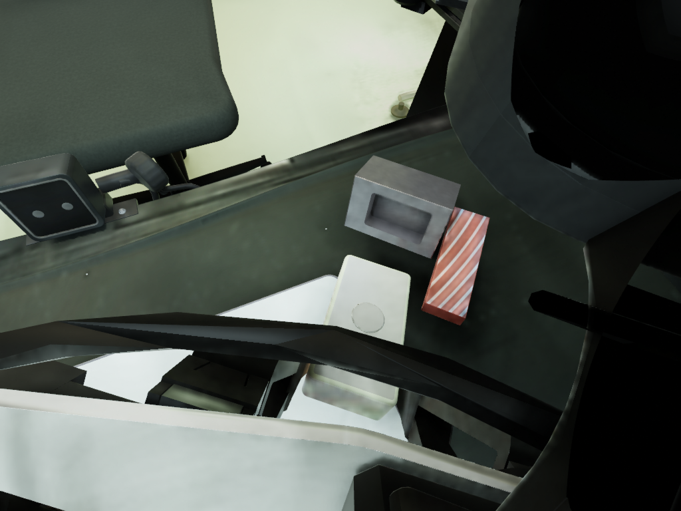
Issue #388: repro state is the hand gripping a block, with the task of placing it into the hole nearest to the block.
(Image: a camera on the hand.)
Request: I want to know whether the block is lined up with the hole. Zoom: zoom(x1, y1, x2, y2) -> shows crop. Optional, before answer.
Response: zoom(200, 150, 510, 460)
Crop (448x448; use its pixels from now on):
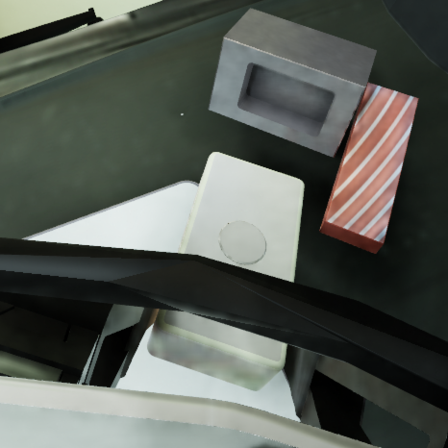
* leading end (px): [251, 181]
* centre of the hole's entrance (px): [283, 100]
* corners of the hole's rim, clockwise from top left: [248, 61], [336, 92], [317, 138], [236, 107]
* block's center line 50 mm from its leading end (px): [223, 297]
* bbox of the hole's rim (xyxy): [236, 61, 336, 138]
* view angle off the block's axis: 49°
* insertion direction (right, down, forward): [0.38, -0.55, 0.75]
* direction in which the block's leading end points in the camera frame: [0.24, -0.69, 0.68]
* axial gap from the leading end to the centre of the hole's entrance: 37.4 mm
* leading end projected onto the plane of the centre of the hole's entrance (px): [277, 131]
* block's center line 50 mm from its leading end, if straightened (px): [201, 276]
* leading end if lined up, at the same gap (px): [257, 148]

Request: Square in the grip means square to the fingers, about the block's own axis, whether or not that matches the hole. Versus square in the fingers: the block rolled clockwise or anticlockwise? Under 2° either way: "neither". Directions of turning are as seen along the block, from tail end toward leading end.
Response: neither

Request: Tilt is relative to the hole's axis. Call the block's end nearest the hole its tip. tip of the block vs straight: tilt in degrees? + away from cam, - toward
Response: -6°

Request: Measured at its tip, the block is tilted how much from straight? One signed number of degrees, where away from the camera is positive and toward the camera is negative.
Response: -6°

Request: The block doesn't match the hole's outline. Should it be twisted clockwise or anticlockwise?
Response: anticlockwise

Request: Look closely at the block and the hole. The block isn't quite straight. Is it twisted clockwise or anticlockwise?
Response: clockwise

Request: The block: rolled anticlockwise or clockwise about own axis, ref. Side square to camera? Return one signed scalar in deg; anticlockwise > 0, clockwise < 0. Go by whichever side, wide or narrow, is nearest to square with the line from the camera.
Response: -8

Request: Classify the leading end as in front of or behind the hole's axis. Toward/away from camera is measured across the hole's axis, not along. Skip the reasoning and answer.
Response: behind

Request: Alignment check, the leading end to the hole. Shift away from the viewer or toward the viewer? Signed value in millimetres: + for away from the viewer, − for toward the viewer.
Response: -15.7
